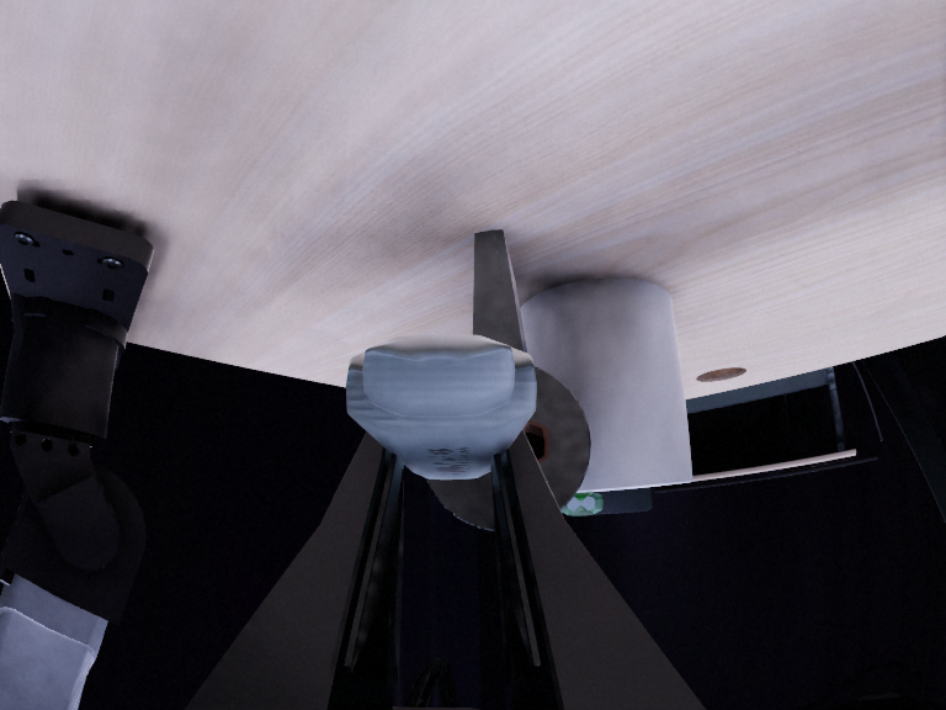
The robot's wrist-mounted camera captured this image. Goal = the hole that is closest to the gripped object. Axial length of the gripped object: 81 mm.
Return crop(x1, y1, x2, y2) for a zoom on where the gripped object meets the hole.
crop(120, 210, 620, 710)
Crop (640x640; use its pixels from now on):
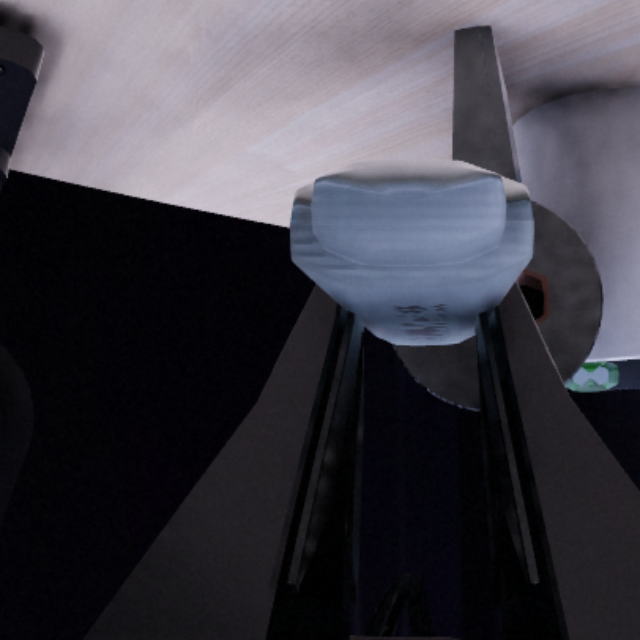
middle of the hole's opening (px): (491, 300)
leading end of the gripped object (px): (425, 316)
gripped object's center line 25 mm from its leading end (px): (422, 298)
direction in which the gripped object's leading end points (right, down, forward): [-0.02, 0.34, 0.94]
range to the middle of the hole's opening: 15.4 cm
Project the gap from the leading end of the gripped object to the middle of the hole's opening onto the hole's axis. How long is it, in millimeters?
Unclear from nearly end-on: roughly 16 to 32 mm. A side view would help.
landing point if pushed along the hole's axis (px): (443, 323)
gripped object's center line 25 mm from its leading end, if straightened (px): (394, 304)
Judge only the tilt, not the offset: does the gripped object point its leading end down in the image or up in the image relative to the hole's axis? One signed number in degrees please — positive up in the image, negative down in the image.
-2
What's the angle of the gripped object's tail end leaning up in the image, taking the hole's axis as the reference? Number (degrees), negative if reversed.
2
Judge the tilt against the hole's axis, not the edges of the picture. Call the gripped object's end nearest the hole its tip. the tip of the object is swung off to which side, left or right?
left
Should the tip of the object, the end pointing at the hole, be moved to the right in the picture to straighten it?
Yes
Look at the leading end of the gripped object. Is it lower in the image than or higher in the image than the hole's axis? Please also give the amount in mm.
5.5 mm lower
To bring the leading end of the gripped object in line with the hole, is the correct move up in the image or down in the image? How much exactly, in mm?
5.5 mm up
